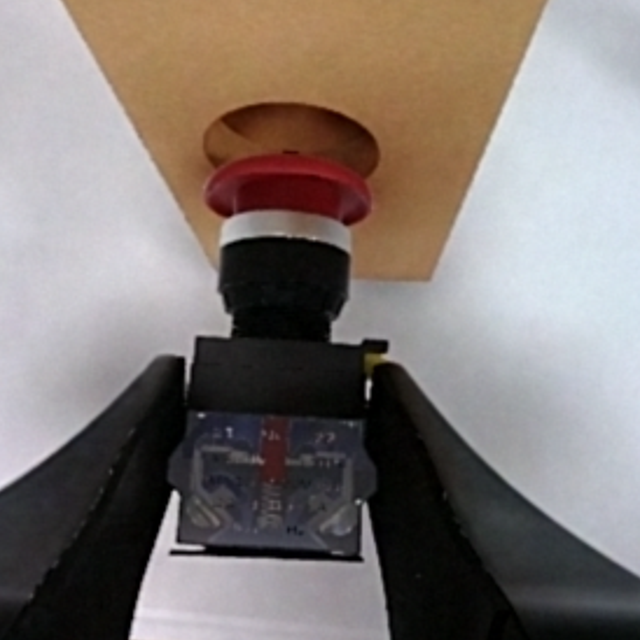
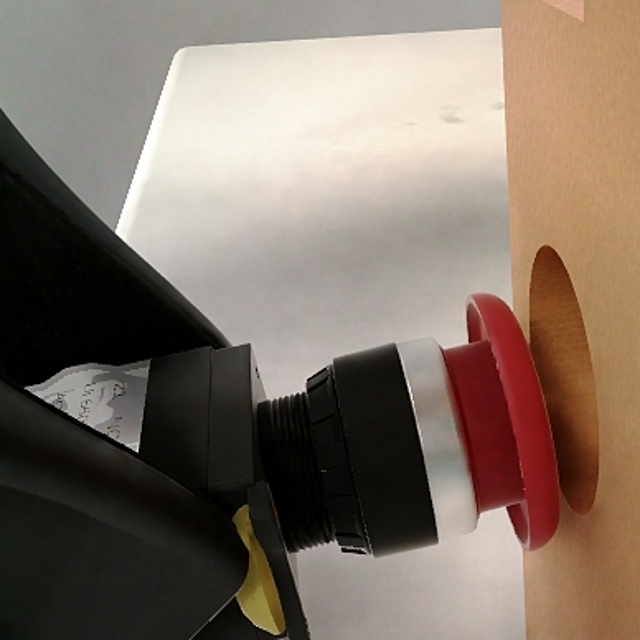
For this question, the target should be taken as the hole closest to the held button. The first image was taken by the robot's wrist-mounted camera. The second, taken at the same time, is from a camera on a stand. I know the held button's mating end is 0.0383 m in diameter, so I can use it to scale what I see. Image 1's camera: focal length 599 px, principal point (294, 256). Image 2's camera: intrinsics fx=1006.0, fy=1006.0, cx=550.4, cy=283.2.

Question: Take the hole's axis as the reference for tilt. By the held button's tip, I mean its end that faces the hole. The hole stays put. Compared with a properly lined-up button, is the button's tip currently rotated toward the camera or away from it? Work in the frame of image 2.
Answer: The tip is rotated 2.3° toward the camera.
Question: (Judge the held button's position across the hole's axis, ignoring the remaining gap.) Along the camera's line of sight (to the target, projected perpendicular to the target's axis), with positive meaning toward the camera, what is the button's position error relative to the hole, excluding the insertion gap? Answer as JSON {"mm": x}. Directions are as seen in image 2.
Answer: {"mm": -3}
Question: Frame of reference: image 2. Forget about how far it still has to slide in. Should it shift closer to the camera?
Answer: Yes
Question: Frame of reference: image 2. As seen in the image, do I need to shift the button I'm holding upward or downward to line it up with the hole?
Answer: upward
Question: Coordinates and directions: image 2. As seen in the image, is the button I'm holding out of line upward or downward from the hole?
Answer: downward
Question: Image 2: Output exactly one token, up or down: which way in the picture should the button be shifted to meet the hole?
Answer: up
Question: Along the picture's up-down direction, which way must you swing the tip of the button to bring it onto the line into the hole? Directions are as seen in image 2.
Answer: Downward
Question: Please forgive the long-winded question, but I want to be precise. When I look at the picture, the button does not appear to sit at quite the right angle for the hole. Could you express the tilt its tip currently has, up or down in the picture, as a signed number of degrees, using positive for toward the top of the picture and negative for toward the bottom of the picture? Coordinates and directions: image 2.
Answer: +5.1°
